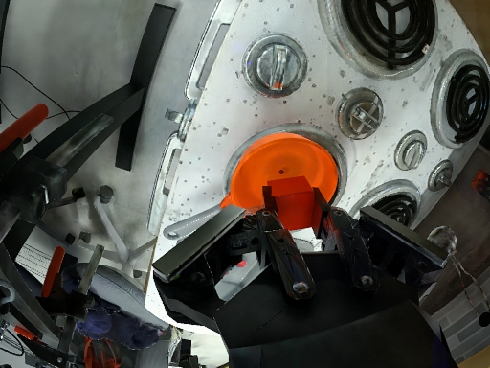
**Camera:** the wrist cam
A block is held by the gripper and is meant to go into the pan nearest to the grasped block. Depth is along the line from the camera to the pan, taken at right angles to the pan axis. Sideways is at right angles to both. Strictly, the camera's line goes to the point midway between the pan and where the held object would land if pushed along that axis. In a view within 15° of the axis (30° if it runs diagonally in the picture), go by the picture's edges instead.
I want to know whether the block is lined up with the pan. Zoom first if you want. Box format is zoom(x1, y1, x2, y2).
zoom(180, 60, 370, 250)
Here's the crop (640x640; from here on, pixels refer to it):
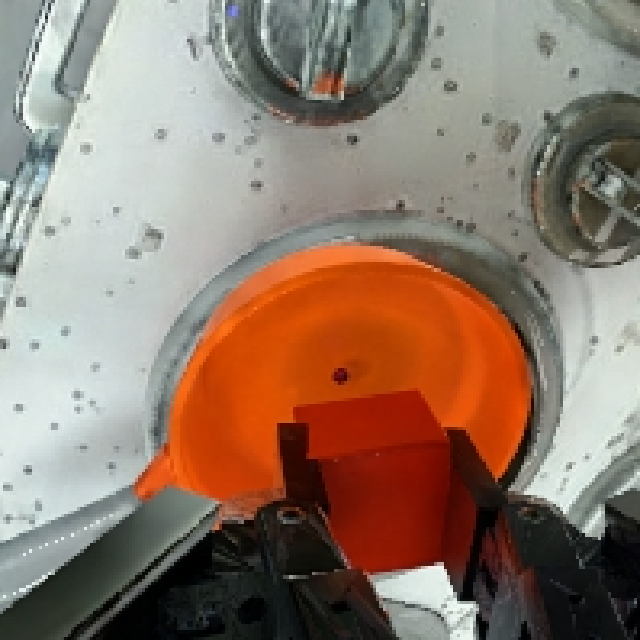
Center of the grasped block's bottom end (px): (361, 453)
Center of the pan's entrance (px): (356, 433)
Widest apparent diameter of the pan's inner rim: 347 px
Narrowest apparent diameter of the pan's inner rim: 273 px
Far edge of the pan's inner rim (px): (394, 545)
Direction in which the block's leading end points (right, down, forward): [0.02, -0.39, 0.92]
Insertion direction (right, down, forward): [-0.07, -0.58, 0.81]
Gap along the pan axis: 7.8 mm
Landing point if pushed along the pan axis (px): (354, 433)
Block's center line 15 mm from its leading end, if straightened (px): (376, 495)
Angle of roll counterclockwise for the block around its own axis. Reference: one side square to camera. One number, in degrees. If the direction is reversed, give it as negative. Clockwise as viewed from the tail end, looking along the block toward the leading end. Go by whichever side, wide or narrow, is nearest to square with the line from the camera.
-12
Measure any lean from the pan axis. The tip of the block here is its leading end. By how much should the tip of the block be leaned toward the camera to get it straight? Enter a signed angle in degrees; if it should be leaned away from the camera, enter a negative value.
13°
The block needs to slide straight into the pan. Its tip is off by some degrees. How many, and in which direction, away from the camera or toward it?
13 degrees, away from the camera.
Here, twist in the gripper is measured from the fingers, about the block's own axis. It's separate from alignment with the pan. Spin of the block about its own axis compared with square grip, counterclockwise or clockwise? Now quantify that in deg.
10° counterclockwise
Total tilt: 13°
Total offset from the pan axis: 0.4 mm
